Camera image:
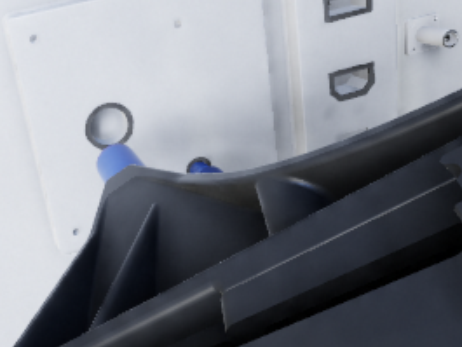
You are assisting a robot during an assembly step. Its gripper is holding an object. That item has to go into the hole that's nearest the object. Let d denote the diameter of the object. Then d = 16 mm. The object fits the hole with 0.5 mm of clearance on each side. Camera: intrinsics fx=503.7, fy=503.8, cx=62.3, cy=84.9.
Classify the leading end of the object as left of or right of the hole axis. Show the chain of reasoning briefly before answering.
Leading end at (116, 163), hole at (109, 127)
Gap along the axis ≈ 26.9 mm
Pushed straight in, it lands at (98, 139)
Its miss has a component of 10.3 px left
Scale that way ≈ 2.24 px/mm
Offset = 10.3 / 2.24 = 4.6 mm
Final answer: left
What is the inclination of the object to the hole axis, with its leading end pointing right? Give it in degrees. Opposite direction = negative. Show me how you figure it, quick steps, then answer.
Leading end at (116, 163)
10 mm back along its center line: (123, 173)
If it were straight, that would be at (124, 173)
The difference has a component of 0.3 px left
At about 2.65 px/mm, that's 0.3 / 2.65 = 0.1 mm
Its rear end leans asin(0.1 / 10) = 1° that way, so its leading end points right
Final answer: 1
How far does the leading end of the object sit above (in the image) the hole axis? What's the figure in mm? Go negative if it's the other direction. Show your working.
Leading end at (116, 163), hole at (109, 127)
Gap along the axis ≈ 26.9 mm
Pushed straight in, it lands at (98, 139)
Its miss has a component of 11.6 px down in the image
Scale that way ≈ 2.18 px/mm
Offset = 11.6 / 2.18 = 5.3 mm
Final answer: -5.3
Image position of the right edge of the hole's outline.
(128, 125)
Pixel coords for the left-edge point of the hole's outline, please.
(90, 128)
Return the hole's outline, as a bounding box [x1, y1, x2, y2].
[90, 108, 128, 145]
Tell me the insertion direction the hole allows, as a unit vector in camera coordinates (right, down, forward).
[-0.18, -0.24, 0.95]
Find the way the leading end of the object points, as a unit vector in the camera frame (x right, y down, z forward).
[-0.17, -0.23, 0.96]
